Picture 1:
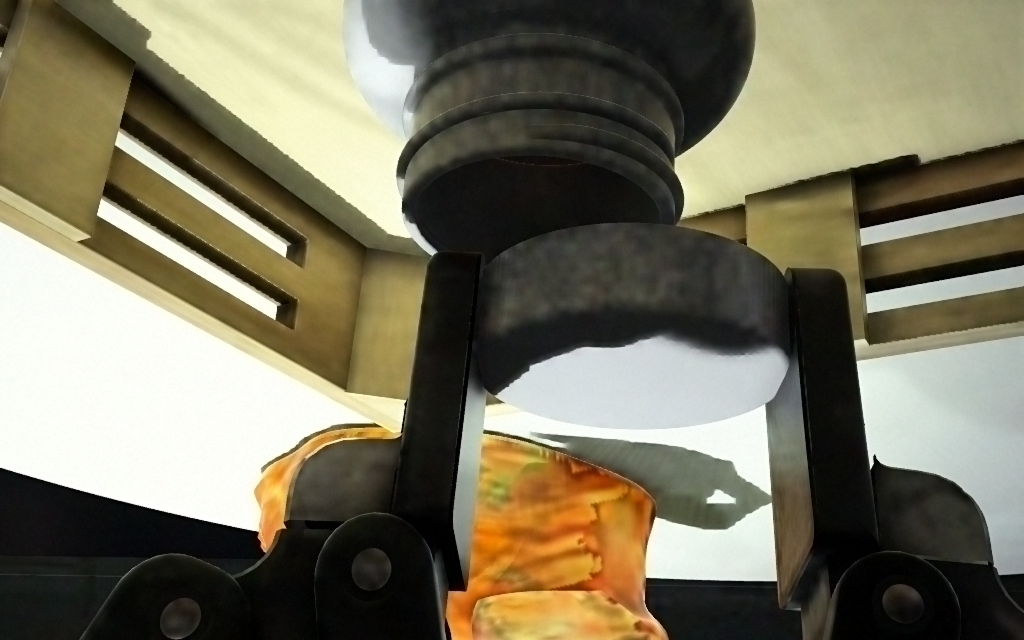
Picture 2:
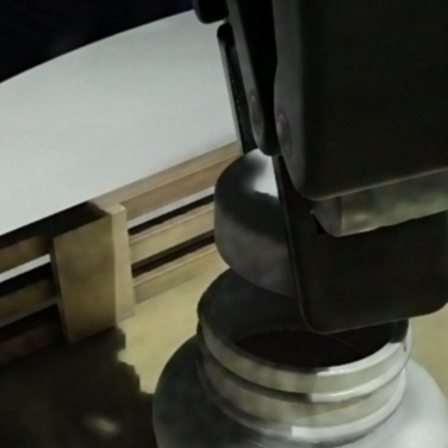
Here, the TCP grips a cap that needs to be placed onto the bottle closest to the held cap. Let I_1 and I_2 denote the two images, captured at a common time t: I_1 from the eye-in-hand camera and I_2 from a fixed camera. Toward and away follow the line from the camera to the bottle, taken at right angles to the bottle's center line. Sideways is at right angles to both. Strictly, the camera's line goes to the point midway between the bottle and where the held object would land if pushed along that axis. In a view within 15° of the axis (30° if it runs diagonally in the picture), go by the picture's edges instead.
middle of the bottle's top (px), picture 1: (537, 225)
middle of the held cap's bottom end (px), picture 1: (630, 300)
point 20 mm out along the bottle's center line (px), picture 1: (529, 369)
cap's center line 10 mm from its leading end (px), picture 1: (629, 370)
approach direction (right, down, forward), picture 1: [0.06, -0.90, 0.42]
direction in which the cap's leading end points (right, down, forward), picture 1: [0.06, -0.90, 0.42]
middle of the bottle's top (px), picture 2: (300, 306)
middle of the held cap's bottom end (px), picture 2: (324, 235)
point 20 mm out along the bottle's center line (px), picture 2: (306, 215)
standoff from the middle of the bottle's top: 6.6 mm
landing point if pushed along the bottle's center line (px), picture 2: (322, 263)
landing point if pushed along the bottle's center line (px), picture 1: (630, 256)
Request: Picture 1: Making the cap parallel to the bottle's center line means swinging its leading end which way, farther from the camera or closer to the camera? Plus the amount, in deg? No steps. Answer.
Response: 0 degrees
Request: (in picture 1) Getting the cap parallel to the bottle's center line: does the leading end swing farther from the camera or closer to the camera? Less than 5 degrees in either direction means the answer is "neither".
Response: neither
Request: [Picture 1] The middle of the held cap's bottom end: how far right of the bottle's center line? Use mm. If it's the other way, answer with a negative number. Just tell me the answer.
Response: 12.4
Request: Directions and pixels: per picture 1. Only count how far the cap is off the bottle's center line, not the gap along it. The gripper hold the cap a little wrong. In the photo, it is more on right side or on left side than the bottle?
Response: Right side
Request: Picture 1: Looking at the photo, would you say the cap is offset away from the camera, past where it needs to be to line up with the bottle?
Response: Yes
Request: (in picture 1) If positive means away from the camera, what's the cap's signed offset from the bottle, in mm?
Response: +7.4 mm
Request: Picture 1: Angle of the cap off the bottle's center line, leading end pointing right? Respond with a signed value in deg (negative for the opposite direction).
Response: 0
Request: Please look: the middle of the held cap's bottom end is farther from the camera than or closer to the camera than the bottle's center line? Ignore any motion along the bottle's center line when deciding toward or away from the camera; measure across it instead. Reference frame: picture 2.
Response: farther
